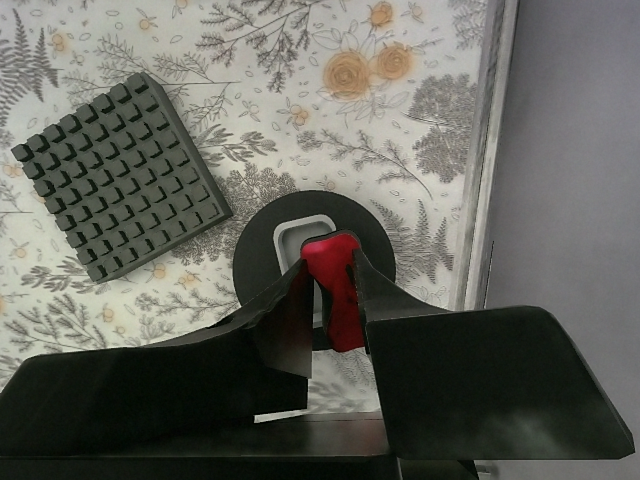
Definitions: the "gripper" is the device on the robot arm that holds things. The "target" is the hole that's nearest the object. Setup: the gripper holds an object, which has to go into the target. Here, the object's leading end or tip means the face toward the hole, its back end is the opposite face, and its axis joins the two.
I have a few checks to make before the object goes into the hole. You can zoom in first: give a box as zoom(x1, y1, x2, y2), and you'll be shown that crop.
zoom(250, 160, 460, 370)
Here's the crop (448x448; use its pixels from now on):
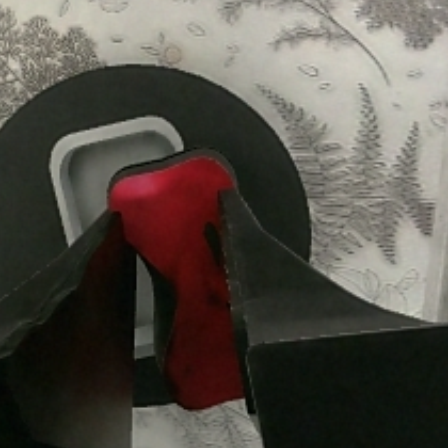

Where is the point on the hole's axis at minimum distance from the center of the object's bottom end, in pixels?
(133, 252)

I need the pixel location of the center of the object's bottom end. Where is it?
(192, 263)

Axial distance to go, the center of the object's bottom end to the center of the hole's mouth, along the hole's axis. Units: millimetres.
Unclear from nearly end-on: about 1 to 20 mm. A side view would settle it.

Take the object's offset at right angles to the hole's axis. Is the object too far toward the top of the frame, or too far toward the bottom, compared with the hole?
Too far toward the bottom

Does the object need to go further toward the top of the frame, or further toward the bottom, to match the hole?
Further toward the top

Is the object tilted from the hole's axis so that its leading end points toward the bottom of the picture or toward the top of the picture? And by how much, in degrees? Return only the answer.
5 degrees up

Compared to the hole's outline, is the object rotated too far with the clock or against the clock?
against

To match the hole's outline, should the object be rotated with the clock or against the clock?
with

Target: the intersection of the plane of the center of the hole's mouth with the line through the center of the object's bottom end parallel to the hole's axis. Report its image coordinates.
(189, 251)

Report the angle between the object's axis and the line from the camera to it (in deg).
22

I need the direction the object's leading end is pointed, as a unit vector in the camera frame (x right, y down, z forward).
[0.03, -0.19, 0.98]

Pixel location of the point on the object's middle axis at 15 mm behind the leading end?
(195, 281)

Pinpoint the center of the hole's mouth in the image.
(135, 241)

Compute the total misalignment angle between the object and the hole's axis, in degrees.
5
